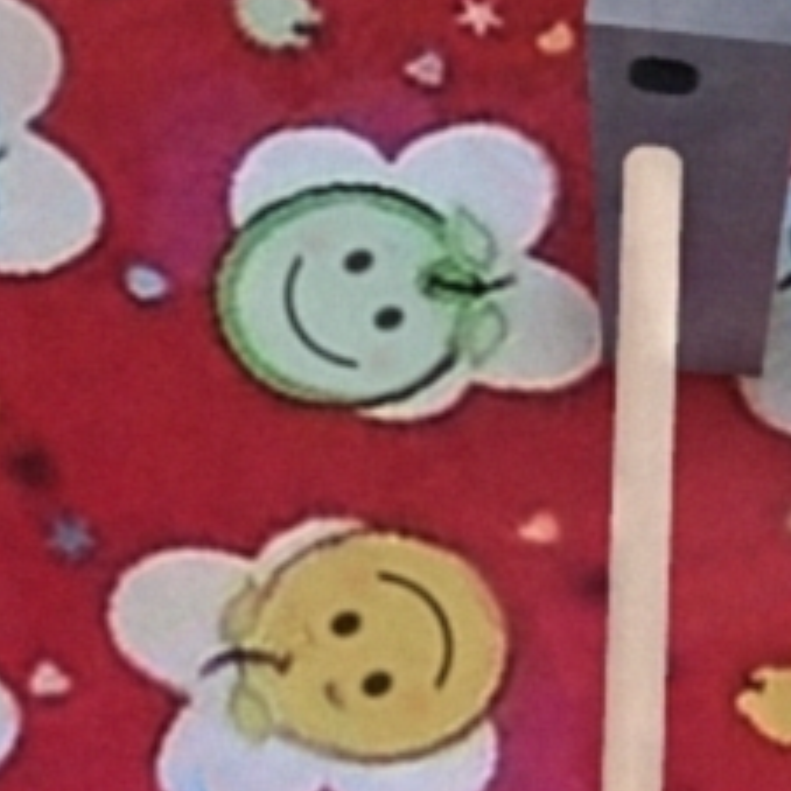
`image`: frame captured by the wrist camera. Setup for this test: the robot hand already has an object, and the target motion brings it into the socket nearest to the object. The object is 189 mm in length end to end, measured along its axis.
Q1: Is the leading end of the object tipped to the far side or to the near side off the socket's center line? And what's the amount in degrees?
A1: far side, 0.5 degrees

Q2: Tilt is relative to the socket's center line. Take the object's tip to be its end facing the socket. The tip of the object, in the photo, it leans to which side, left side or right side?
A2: left

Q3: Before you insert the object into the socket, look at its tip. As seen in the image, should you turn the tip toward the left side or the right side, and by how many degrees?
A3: The right side, 3.8 degrees

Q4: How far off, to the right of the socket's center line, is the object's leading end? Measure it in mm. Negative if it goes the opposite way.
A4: -0.2

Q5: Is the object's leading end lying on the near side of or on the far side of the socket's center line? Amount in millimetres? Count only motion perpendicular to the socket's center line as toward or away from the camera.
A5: far side, 2.4 mm
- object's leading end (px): [653, 157]
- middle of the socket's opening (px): [663, 76]
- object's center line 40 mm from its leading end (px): [637, 628]
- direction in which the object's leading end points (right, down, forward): [0.02, -0.98, 0.18]
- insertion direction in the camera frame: [0.09, -0.98, 0.18]
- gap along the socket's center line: 6.0 mm
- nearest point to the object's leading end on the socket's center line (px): [656, 144]
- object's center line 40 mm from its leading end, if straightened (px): [604, 626]
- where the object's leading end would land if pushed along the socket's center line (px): [660, 90]
